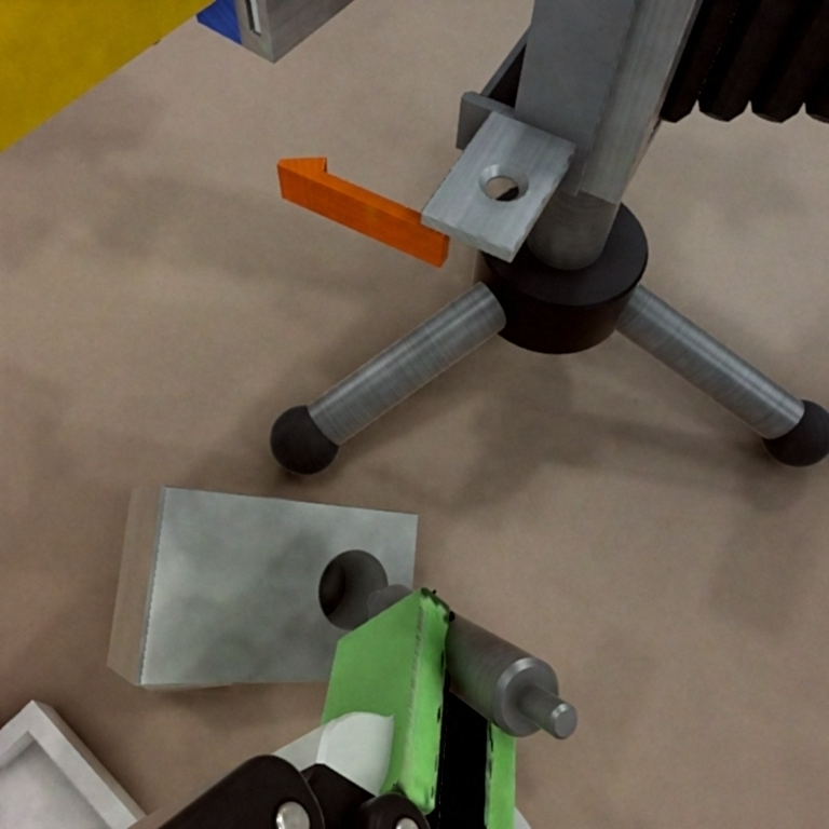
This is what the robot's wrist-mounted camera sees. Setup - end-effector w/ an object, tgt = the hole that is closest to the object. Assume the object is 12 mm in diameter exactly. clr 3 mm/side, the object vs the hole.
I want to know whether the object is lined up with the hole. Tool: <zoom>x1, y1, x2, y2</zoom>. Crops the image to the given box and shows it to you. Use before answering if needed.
<zoom>290, 500, 570, 780</zoom>
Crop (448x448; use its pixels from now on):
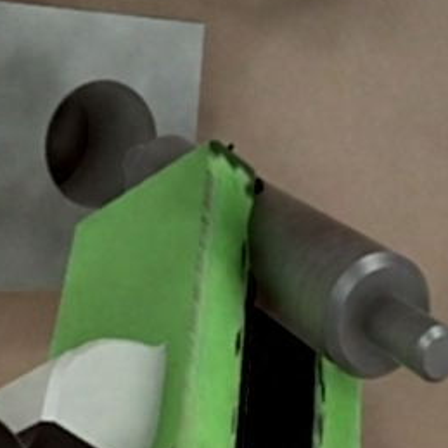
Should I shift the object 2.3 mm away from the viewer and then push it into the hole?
No. That move goes the wrong way. Swing the object's tail end 10° toward the top of the picture and 6° away from the viewer, pivoting on its leading end. Move the object 2.3 mm toward the viewer. Then push it straight in.
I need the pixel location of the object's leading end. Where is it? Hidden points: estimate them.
(138, 161)
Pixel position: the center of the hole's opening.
(102, 143)
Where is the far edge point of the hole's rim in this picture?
(156, 152)
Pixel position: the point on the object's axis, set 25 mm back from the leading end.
(218, 213)
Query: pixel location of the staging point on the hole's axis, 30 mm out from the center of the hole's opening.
(221, 162)
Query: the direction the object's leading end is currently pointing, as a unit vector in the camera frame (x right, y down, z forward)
[-0.42, -0.03, 0.90]
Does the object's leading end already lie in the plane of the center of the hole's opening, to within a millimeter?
No
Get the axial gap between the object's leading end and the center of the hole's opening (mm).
6.8 mm
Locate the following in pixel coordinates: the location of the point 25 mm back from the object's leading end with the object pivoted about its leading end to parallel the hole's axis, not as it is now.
(243, 179)
